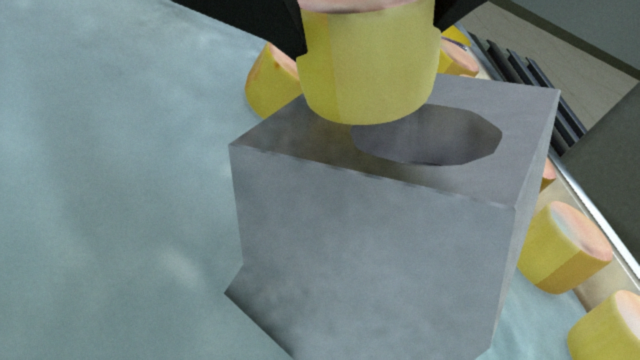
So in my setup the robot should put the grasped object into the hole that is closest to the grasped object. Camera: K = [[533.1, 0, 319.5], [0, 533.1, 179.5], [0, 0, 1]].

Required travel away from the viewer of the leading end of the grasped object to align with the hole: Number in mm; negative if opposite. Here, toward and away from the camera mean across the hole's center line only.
-12.3
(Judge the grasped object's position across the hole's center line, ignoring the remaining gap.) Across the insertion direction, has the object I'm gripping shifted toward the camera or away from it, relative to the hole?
It has shifted away from the camera.
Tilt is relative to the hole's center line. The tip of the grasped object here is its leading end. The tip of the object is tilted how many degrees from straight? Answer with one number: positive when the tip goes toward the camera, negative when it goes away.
-7°
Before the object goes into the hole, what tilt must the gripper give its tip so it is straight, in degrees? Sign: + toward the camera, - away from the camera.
+7°
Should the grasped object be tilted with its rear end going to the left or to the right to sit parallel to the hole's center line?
right
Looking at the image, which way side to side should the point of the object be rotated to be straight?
Left
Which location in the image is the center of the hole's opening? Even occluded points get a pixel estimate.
(424, 131)
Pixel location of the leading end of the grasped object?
(368, 98)
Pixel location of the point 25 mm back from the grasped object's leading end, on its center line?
(363, 13)
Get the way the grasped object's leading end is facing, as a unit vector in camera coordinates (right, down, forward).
[0.11, 0.79, 0.60]
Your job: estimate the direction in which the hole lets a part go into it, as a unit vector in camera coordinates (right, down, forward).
[0.03, 0.86, 0.51]
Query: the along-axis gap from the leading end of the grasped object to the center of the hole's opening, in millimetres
4.2 mm
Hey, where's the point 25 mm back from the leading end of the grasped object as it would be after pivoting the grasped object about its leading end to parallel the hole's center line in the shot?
(370, 9)
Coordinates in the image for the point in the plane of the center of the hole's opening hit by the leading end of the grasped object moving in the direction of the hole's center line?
(368, 111)
